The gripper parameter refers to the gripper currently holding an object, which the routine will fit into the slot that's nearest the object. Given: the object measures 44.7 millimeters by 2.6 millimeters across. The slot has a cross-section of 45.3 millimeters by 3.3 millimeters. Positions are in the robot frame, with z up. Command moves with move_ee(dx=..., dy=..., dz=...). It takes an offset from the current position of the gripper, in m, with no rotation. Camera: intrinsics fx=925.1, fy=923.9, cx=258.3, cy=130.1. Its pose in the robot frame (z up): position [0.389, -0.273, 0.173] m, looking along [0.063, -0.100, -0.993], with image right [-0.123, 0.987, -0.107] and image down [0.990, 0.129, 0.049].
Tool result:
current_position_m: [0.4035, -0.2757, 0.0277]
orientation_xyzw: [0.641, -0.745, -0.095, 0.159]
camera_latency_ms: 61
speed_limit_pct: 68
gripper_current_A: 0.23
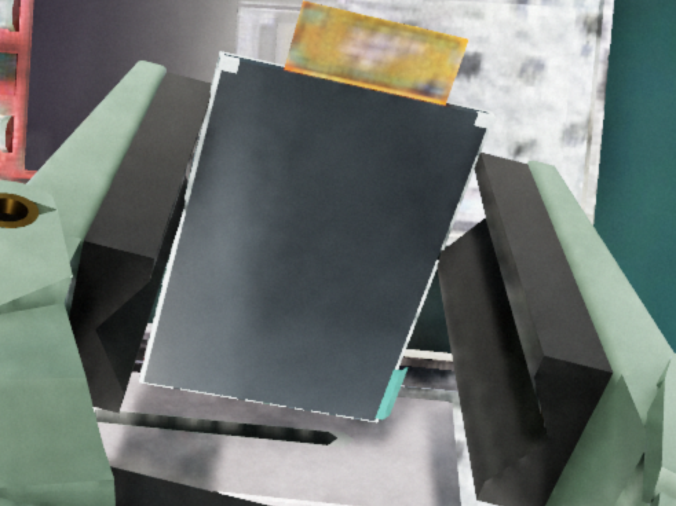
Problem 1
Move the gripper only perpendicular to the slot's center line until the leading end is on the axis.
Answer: move_ee(dx=-0.0008, dy=-0.0098, dz=-0.0029)

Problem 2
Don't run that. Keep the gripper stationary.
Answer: move_ee(dx=0.0000, dy=0.0000, dz=0.0000)
